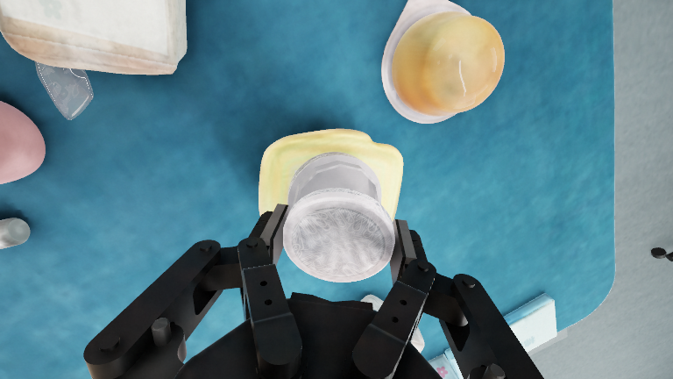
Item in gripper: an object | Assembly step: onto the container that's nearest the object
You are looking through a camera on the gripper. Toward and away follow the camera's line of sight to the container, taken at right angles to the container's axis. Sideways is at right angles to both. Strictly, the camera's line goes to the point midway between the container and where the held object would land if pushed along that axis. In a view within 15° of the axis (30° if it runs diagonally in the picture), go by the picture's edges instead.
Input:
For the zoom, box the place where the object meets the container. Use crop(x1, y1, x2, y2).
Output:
crop(200, 80, 410, 290)
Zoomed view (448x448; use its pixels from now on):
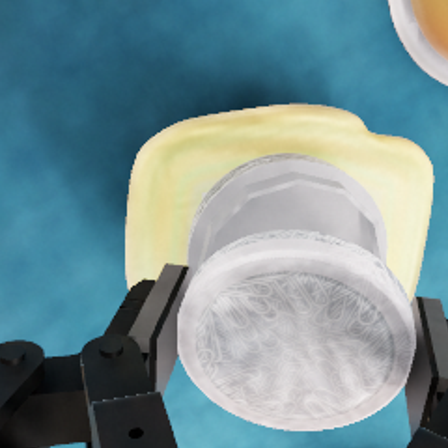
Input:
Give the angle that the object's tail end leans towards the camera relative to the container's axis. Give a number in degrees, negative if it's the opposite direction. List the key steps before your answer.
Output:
Leading end at x=296, y=326
10 mm back along its center line: x=293, y=352
If it were straight, that would be at x=304, y=346
The difference has a component of 2.3 px farther from the camera
At about 3.26 px/mm, that's 2.3 / 3.26 = 0.7 mm
Its tail end leans asin(0.7 / 10) = 4° that way, so its leading end points closer to the camera
=> -4
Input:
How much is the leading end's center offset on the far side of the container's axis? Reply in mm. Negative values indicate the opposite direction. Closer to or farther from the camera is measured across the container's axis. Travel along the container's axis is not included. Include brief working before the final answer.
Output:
Leading end at x=296, y=326, container at x=296, y=270
Gap along the axis ≈ 18.7 mm
Pushed straight on, it lands at x=283, y=295
Its miss has a component of 17.2 px farther from the camera
Scale that way ≈ 2.97 px/mm
Offset = 17.2 / 2.97 = 5.8 mm
=> 5.8
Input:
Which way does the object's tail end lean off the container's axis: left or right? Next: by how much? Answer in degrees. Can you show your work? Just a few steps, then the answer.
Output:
Leading end at x=296, y=326
10 mm back along its center line: x=293, y=352
If it were straight, that would be at x=304, y=346
The difference has a component of 12.5 px left
At about 3.89 px/mm, that's 12.5 / 3.89 = 3.2 mm
Its tail end leans asin(3.2 / 10) = 19° that way, so its leading end points right
=> 19° left
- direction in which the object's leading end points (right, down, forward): [0.08, -0.54, 0.84]
